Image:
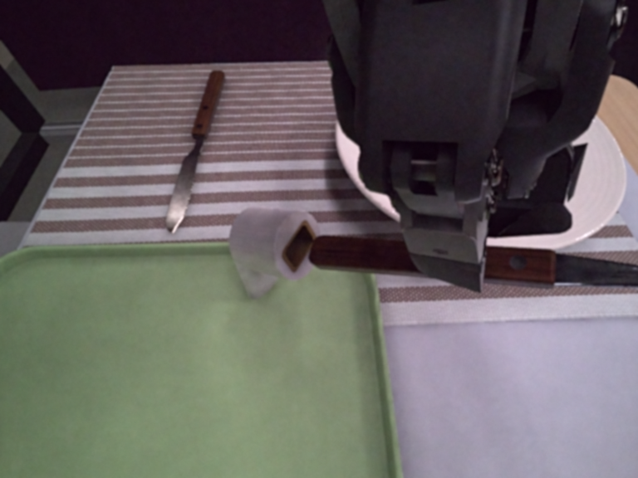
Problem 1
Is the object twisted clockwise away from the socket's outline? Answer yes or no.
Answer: No
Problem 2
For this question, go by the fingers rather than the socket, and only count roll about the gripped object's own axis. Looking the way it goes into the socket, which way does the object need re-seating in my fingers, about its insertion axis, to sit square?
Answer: Clockwise
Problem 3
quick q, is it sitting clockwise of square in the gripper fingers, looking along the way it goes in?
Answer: no
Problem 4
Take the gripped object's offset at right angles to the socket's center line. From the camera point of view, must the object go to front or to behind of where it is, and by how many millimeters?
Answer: To front, 2.4 mm
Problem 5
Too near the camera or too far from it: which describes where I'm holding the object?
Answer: Too far from it.
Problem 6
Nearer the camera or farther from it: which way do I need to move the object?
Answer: Nearer the camera.
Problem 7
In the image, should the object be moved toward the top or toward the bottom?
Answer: Top
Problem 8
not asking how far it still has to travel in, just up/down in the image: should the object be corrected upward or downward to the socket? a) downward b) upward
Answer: b
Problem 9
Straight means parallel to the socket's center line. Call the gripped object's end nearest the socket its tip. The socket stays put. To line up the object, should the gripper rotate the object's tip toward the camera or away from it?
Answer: Rotate the tip 4° away from the camera.
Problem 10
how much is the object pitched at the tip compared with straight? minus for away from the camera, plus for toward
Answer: +4°
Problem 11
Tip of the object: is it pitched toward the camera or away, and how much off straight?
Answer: Toward, 4°
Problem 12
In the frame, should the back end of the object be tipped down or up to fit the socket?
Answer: down
